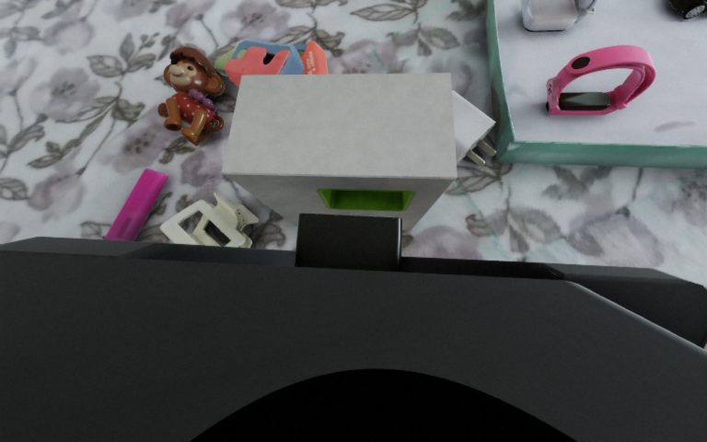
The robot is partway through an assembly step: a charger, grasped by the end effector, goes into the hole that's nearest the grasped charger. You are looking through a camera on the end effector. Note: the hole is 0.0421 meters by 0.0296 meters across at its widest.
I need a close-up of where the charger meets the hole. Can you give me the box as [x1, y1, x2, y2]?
[200, 80, 470, 350]
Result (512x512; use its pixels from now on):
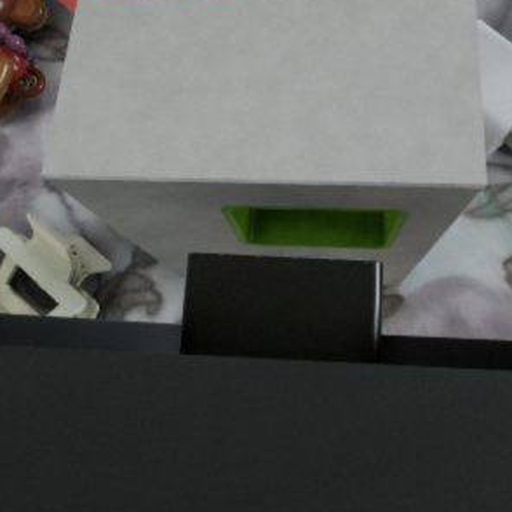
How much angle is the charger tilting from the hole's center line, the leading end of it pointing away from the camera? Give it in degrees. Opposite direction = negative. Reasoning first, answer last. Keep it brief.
If it were straight, the charger would be seen about 76° from end-on
It's seen about 82° from end-on
Its back end leans 82 - 76 = 6° away from the camera, so its leading end points towards the camera
Answer: -6
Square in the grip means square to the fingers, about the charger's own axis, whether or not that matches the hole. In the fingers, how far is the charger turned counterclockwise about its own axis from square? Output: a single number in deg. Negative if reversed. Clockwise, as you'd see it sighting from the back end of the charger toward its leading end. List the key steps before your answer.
Across its leading end, its midline runs from x=198, y=261 to x=373, y=269
Square in the fingers, that would run from x=198, y=260 to x=373, y=270
So it's rolled about 2° counterclockwise
Answer: 2
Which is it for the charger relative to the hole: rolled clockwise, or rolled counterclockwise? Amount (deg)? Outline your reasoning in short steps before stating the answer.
Across its leading end, its midline runs from x=198, y=261 to x=373, y=269
Matched to the hole, that would run from x=200, y=262 to x=374, y=268
So it's rolled about 3° clockwise
Answer: clockwise, 3°
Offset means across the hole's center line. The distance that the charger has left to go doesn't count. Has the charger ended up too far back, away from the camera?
No
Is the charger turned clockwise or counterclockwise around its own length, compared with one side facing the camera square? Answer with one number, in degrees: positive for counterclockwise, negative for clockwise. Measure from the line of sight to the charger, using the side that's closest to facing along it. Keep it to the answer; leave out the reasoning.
1
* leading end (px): x=286, y=265
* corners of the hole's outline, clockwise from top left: x=229, y=207, x=400, y=212, x=382, y=247, x=247, y=243
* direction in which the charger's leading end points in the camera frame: [0.05, -0.99, 0.14]
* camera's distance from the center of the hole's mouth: 12.2 cm
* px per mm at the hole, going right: 3.6
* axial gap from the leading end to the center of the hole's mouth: 14.9 mm
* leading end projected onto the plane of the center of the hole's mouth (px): x=289, y=205
